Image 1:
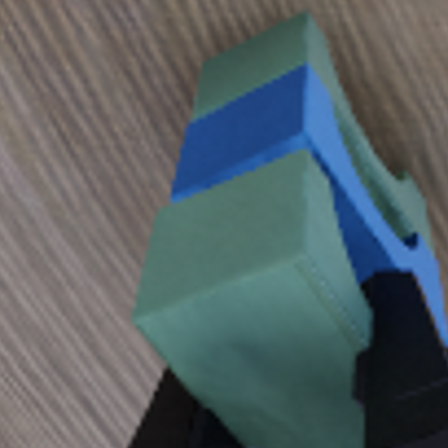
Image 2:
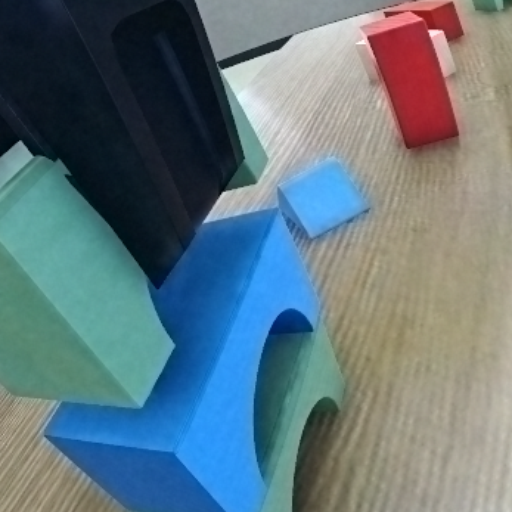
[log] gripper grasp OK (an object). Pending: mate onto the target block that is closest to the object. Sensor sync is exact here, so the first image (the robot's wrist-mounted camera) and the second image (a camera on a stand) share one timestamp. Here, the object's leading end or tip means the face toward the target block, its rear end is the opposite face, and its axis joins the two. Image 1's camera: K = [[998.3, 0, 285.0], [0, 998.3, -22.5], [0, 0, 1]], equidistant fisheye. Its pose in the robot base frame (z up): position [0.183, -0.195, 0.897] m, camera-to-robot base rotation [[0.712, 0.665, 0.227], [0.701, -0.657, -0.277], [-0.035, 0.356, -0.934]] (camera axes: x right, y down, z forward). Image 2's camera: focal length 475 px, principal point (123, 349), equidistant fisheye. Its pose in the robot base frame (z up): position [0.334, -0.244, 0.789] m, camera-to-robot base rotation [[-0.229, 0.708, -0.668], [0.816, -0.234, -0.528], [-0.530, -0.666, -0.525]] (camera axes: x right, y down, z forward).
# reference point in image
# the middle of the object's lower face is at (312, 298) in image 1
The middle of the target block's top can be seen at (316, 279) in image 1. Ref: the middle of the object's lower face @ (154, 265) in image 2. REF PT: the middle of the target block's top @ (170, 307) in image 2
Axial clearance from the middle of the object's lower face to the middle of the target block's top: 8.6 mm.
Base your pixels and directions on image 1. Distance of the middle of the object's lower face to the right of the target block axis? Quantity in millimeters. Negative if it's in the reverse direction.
-0.6

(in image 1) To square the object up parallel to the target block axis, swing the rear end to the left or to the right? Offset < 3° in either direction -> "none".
none

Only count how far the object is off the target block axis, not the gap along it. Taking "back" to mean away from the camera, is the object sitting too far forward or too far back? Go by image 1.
too far forward

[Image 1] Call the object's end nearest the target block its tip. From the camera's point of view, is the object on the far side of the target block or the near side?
The near side

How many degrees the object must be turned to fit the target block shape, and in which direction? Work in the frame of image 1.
2° counterclockwise

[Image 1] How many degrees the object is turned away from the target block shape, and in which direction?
2° clockwise

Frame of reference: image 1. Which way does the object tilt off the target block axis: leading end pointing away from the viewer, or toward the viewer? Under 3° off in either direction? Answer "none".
none

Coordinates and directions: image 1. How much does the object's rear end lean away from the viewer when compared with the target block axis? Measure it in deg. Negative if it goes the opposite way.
+1
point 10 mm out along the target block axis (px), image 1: (315, 312)
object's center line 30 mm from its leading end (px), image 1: (309, 416)
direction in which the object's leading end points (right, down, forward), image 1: [0.04, -0.37, 0.93]
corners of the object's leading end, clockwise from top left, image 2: (159, 191), (271, 159), (143, 411), (13, 398)
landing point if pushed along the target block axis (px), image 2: (177, 299)
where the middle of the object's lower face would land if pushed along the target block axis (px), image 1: (313, 270)

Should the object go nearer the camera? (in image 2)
Yes

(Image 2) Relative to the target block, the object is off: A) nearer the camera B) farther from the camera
B
